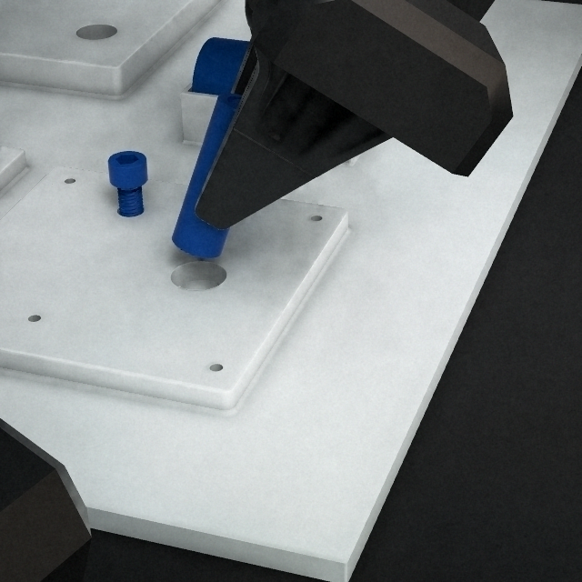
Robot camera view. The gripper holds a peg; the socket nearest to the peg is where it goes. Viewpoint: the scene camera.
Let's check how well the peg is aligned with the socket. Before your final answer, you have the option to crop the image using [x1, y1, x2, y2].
[120, 200, 230, 310]
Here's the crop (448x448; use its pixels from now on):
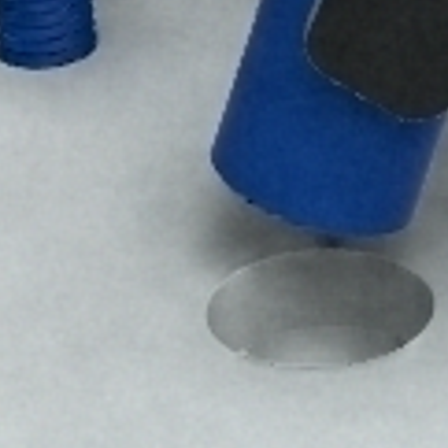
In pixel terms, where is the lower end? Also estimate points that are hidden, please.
(310, 188)
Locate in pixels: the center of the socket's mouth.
(319, 306)
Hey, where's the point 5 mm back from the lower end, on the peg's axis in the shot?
(330, 131)
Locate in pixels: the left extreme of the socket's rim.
(206, 313)
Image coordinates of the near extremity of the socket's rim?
(323, 366)
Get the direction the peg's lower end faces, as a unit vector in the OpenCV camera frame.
[-0.32, 0.86, 0.41]
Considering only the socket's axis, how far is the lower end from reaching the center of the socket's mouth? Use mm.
8 mm
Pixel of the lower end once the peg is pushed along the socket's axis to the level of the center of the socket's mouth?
(316, 277)
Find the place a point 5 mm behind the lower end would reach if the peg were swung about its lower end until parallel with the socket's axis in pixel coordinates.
(307, 131)
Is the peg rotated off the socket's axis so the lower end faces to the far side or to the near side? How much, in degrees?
near side, 5 degrees
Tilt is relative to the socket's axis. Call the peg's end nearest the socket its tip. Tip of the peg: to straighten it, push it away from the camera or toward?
Away
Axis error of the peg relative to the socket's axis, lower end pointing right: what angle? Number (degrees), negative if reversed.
-20
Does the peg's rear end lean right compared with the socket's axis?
yes
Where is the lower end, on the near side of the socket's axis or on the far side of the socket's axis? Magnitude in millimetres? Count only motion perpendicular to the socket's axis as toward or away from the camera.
far side, 4 mm
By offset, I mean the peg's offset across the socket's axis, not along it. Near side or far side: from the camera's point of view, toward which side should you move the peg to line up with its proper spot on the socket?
Near side
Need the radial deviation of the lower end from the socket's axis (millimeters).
4 mm
